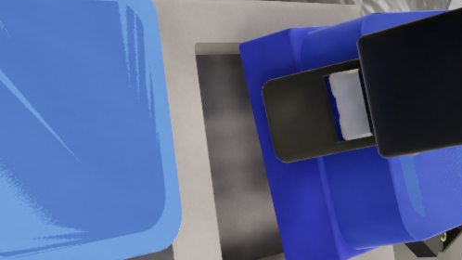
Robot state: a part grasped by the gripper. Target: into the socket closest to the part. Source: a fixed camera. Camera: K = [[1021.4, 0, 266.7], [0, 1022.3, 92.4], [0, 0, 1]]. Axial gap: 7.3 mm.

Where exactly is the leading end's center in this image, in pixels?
[326, 141]
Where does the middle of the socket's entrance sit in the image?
[281, 152]
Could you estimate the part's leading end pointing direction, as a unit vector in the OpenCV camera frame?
[-0.77, 0.21, 0.61]
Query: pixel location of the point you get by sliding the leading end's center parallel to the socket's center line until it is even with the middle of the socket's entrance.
[306, 144]
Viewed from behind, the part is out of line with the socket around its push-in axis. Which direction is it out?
Counterclockwise
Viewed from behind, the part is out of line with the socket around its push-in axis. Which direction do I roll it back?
Clockwise
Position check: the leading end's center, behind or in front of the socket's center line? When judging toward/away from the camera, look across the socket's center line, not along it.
Behind
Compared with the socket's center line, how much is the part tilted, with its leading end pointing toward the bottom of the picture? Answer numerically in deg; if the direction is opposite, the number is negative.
4
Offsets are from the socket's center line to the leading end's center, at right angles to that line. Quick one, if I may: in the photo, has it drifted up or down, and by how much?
Up, 1 mm
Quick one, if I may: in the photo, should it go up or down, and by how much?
Down, 1 mm
